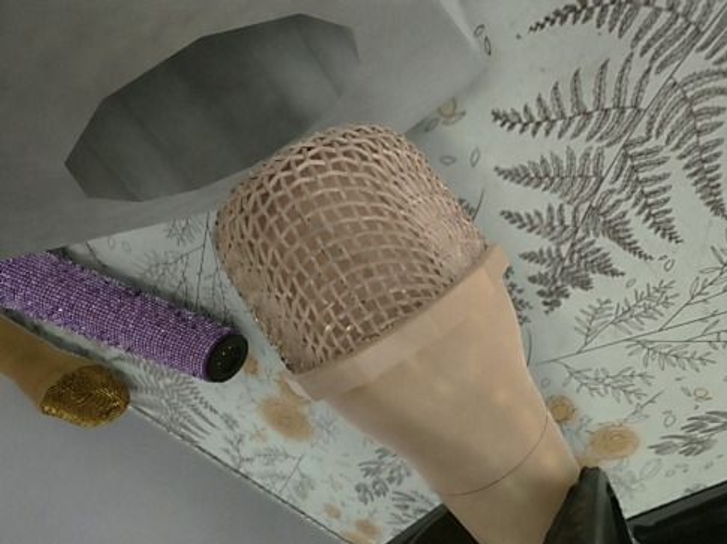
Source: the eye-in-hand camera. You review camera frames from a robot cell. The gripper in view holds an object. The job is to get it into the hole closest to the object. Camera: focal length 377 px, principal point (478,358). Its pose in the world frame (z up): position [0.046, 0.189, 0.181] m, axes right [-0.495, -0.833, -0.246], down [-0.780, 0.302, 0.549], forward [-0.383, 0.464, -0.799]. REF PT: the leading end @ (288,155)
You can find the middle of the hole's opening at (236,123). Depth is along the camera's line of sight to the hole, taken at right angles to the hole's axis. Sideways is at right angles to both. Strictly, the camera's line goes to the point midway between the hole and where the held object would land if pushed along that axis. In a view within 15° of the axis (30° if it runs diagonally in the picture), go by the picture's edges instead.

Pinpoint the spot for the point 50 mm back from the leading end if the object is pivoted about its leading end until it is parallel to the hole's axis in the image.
(438,370)

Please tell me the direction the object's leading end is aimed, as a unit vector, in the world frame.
[1.00, -0.01, 0.00]

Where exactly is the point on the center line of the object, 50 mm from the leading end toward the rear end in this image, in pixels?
(437,370)

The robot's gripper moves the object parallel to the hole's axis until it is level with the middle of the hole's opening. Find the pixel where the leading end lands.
(251,103)

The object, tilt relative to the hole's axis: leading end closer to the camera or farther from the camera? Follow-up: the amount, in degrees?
closer, 1°

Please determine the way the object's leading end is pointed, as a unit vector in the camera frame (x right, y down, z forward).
[-0.49, -0.78, -0.39]

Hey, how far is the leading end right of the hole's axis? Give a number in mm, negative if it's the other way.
4.2

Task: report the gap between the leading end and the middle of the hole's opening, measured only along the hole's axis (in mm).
9.0 mm

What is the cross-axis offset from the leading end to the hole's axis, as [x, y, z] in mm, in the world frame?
[0.0, 6.0, -0.9]

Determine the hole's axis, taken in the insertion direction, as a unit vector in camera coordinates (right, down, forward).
[-0.50, -0.78, -0.38]

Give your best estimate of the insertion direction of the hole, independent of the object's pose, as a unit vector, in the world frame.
[1.00, 0.00, 0.00]

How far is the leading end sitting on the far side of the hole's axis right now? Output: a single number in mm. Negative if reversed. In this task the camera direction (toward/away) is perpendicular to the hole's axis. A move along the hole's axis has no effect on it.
-4.4

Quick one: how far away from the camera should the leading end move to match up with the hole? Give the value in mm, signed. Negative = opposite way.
4.4

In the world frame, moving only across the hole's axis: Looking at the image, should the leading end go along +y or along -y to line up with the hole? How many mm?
+y, 6.0 mm

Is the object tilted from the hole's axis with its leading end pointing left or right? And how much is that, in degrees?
0°

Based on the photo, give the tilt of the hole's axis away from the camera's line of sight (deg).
72°

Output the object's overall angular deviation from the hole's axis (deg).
1°
